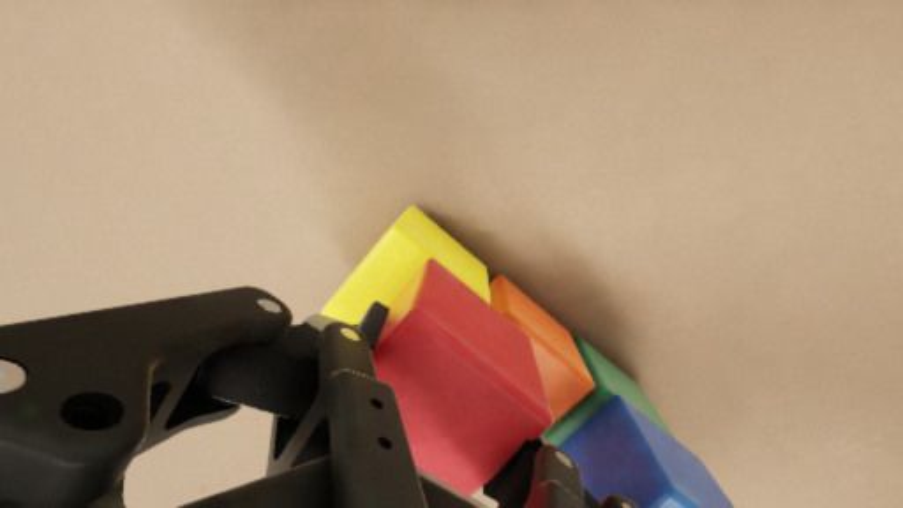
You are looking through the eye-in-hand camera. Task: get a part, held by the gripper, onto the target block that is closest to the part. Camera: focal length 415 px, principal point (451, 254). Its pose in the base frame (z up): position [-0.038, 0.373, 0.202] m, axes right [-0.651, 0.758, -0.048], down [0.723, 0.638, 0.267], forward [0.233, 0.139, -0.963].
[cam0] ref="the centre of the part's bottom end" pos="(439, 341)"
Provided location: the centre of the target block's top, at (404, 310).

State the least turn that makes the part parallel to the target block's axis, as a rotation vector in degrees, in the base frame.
[0, 0, 0]
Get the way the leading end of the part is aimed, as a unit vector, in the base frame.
[0.00, -0.01, -1.00]
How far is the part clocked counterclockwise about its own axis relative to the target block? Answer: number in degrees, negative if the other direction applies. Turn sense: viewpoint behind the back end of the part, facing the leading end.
0
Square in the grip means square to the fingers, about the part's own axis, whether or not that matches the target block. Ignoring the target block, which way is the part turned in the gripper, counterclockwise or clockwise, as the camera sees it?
It's turned clockwise in the gripper.
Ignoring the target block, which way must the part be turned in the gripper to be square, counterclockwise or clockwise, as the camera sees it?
It must be turned counterclockwise in the gripper.
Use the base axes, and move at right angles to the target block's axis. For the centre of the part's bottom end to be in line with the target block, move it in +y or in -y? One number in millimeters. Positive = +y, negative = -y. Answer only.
-17.7
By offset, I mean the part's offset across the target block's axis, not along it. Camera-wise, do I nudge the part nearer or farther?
nearer
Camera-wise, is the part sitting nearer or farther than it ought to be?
farther
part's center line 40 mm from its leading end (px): (430, 406)
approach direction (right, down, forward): [0.05, -0.27, 0.96]
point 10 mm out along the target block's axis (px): (399, 320)
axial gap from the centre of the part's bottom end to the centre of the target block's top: 6.2 mm
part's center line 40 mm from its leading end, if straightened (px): (429, 405)
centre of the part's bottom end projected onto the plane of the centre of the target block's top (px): (441, 334)
